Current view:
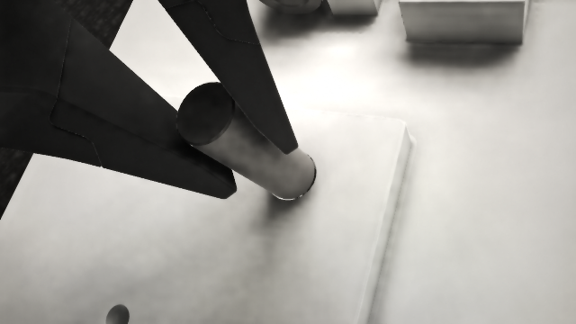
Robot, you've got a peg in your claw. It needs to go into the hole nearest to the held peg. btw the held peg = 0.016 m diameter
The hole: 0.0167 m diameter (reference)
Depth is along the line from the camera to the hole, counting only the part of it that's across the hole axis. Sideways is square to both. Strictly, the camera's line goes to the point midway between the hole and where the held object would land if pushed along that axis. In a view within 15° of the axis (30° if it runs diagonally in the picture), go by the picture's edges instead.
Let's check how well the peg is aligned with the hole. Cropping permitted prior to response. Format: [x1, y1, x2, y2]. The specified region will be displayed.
[120, 70, 350, 300]
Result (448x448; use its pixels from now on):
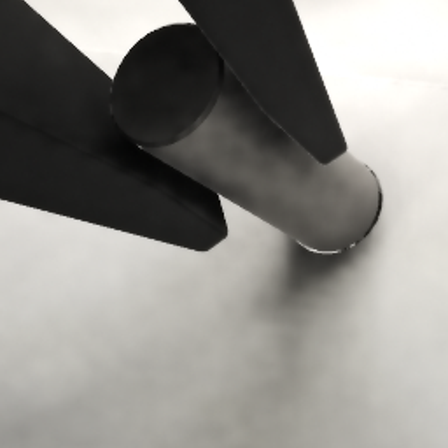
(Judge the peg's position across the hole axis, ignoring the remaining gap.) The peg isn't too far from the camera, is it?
No, it isn't.
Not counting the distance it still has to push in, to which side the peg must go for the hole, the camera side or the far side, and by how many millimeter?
To the far side, 1.8 mm.
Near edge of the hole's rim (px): [363, 238]
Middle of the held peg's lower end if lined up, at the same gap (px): [326, 197]
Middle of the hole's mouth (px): [333, 204]
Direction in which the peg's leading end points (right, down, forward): [0.41, 0.31, 0.86]
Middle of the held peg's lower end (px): [333, 204]
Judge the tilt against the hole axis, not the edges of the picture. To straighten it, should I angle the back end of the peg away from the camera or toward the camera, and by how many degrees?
Away from the camera, 2 degrees
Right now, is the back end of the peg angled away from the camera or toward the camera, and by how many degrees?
Toward the camera, 2 degrees
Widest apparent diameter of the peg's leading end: 99 px
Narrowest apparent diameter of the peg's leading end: 86 px
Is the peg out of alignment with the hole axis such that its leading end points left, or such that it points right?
Right
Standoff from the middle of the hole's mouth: 2.9 mm
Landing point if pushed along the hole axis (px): [339, 210]
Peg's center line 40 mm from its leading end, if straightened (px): [223, 83]
